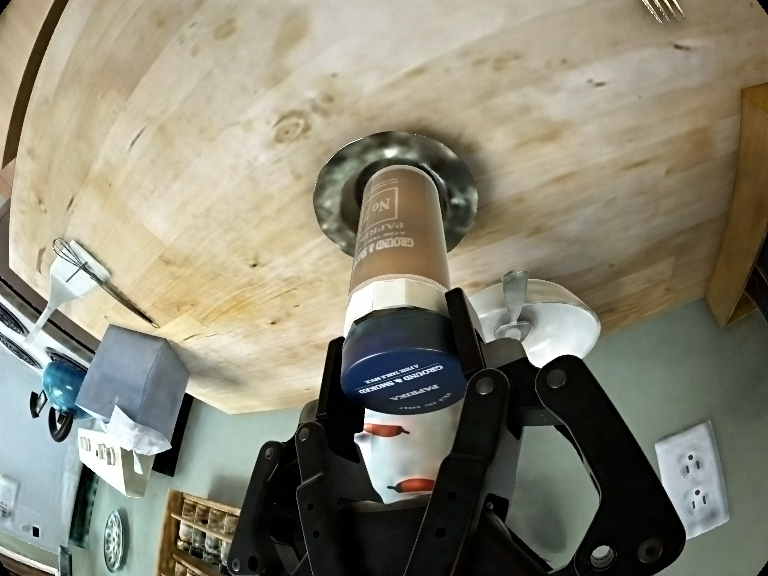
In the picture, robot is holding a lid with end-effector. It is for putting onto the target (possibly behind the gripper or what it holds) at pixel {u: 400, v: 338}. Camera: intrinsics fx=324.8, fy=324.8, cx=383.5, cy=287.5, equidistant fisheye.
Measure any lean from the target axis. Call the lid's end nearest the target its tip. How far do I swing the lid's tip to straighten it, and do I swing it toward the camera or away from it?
6°, toward the camera

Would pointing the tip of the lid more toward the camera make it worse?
No

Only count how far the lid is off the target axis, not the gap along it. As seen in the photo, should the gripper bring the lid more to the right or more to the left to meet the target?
It should bring it more to the left.

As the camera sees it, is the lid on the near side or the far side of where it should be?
the far side

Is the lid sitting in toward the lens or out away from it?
out

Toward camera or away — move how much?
1.9 mm toward the camera.
